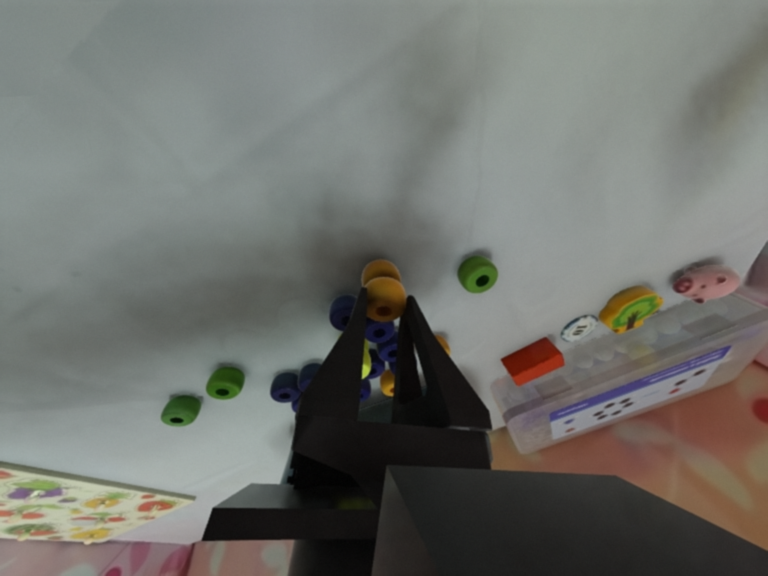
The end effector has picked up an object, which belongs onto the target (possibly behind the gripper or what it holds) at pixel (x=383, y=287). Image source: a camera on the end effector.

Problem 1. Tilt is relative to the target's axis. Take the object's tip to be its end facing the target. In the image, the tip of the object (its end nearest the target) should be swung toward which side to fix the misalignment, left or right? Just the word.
left
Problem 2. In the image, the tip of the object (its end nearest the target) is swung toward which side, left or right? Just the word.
right
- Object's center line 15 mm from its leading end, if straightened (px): (387, 303)
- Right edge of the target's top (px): (400, 282)
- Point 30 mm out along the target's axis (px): (390, 315)
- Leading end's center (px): (384, 289)
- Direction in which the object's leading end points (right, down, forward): [0.01, -0.75, 0.66]
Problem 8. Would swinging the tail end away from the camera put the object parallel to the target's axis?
No
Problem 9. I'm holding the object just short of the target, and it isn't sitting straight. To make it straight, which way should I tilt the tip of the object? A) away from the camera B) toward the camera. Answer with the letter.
A
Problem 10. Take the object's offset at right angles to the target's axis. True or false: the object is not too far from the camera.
True
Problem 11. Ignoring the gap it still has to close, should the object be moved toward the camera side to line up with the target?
No
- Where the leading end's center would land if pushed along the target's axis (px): (382, 282)
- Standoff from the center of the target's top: 8.3 mm
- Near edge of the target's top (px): (379, 272)
